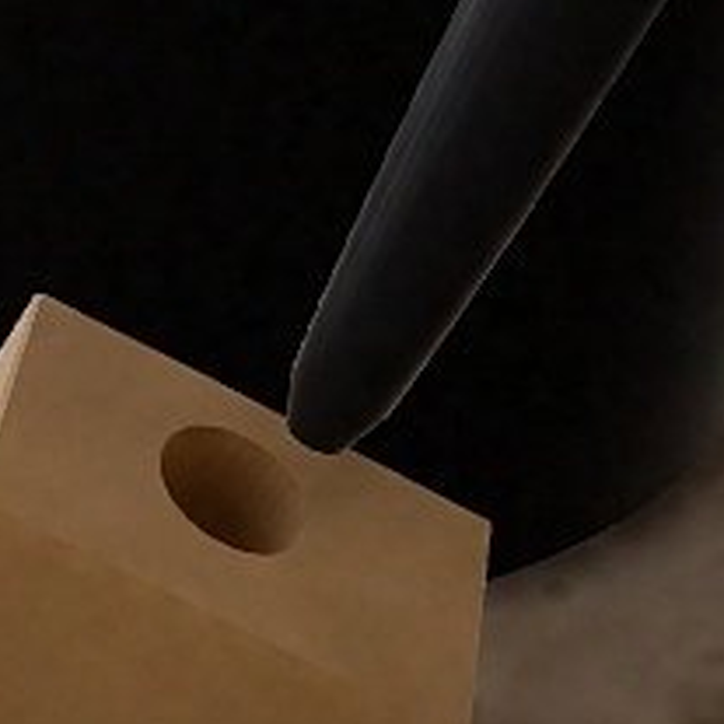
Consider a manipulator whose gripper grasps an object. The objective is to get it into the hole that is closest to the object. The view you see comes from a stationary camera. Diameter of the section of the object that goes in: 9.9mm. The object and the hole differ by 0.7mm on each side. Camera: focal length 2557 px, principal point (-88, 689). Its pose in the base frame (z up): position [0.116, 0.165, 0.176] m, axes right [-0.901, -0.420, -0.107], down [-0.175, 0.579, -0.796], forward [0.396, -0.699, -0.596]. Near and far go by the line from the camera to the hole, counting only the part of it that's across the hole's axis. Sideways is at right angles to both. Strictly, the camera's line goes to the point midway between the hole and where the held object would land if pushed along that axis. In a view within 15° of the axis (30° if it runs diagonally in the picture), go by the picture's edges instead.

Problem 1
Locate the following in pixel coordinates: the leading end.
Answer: (315, 434)
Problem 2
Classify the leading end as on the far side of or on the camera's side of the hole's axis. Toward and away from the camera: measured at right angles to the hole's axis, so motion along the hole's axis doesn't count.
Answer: camera's side
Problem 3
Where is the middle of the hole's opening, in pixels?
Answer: (234, 489)
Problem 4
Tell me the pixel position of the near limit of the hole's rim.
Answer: (201, 530)
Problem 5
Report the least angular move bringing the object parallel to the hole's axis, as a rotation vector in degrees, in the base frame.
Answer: [-8, -7, -5]
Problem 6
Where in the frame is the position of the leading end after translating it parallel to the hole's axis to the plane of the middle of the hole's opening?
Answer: (248, 520)
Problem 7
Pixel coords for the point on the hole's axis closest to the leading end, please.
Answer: (299, 402)
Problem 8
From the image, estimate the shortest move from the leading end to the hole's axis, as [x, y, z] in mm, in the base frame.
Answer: [1.6, -1.9, 1.0]
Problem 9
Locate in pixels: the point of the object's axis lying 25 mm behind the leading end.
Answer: (505, 98)
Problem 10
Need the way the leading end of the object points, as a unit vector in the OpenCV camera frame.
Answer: [-0.36, 0.73, 0.58]
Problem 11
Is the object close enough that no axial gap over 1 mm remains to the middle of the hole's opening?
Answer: no
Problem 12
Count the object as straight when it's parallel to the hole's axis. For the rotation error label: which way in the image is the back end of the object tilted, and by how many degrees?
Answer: Left, 8°
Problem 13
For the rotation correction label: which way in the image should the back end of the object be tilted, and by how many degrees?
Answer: Right, 8°
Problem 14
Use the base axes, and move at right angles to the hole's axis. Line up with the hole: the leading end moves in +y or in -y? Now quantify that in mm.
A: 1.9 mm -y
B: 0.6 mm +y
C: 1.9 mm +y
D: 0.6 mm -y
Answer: A
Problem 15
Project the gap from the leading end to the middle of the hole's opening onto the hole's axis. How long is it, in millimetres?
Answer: 8.8 mm
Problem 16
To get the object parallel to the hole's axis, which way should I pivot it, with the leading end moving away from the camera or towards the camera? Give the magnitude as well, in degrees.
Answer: away, 9°
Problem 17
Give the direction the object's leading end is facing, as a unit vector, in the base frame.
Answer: [0.42, 0.17, -0.89]
